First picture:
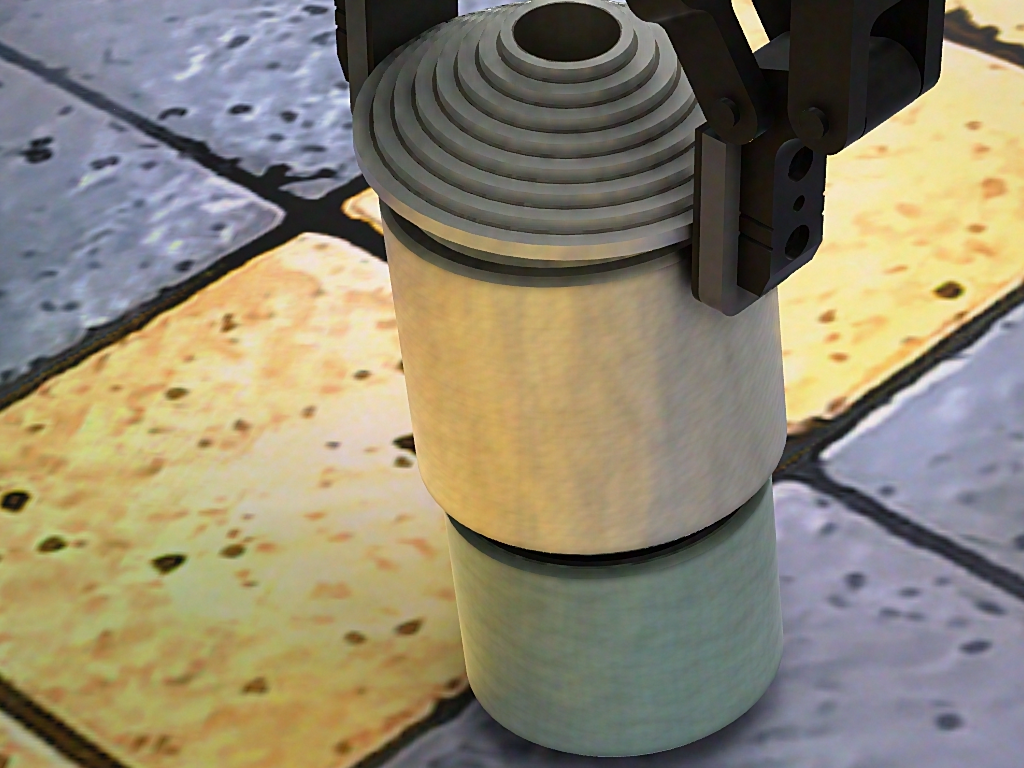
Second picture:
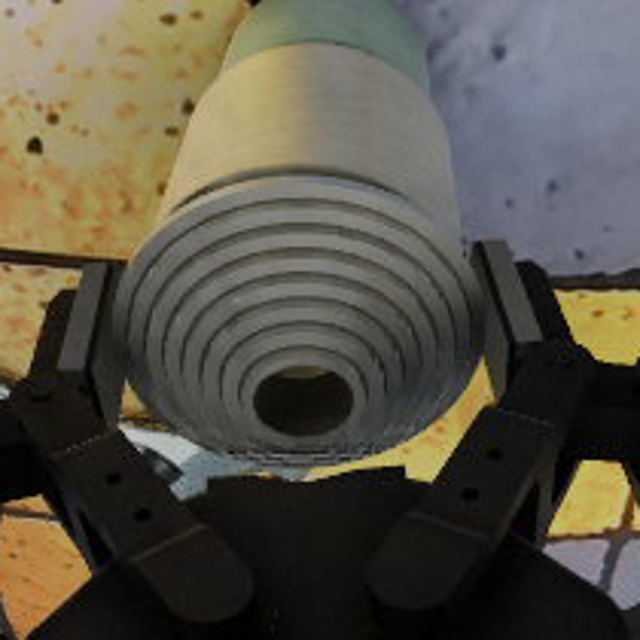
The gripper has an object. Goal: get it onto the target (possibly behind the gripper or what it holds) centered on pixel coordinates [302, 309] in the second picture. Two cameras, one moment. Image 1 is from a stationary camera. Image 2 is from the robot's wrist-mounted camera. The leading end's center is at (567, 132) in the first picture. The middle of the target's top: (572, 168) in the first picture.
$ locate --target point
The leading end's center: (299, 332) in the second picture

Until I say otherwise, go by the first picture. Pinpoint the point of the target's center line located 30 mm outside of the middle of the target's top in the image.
(556, 21)
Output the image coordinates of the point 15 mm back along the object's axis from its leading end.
(567, 60)
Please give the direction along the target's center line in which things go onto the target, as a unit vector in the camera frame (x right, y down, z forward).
[0.10, 0.80, 0.59]
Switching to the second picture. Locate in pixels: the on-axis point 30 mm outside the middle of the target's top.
(293, 409)
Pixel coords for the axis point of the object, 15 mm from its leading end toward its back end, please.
(302, 381)
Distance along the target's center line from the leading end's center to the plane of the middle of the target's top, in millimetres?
7 mm
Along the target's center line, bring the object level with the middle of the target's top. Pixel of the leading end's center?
(301, 309)
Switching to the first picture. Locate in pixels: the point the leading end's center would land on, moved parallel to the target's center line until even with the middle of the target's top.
(571, 168)
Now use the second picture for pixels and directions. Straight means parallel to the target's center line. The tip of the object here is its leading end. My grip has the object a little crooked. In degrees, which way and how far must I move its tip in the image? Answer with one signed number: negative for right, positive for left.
-5°
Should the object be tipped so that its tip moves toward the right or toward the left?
Its tip should move toward the right.
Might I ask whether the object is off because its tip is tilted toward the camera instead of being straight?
No
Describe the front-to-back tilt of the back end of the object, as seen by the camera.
Leaning toward the camera
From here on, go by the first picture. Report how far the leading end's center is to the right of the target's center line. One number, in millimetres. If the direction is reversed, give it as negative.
0
